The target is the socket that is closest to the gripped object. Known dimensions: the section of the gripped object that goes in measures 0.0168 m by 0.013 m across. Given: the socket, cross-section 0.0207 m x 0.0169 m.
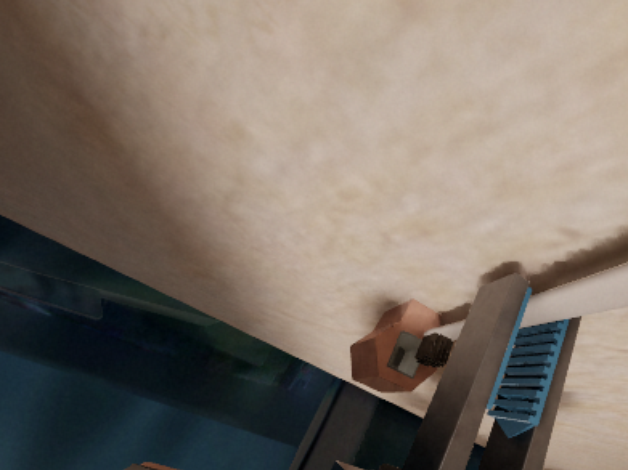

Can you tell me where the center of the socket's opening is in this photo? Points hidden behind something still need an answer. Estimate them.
[407, 354]
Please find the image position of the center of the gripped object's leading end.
[426, 350]
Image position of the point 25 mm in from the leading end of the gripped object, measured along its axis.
[447, 344]
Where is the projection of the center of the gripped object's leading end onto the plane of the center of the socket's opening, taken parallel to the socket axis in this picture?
[410, 353]
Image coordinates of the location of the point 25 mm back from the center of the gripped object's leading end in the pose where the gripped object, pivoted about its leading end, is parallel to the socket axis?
[450, 345]
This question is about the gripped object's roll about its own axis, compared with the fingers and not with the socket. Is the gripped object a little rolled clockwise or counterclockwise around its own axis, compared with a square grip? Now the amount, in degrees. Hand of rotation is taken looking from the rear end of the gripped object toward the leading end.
0.4° counterclockwise
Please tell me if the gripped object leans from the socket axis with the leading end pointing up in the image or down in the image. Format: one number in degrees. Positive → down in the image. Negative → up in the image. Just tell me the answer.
1.2
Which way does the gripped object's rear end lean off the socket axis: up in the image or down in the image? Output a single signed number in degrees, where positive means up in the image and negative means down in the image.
1.2
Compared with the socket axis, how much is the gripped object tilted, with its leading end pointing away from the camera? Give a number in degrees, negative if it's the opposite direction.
3.4
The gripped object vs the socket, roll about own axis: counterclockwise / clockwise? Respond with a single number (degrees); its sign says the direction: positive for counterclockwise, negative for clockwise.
1.5
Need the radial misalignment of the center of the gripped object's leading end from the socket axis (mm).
2
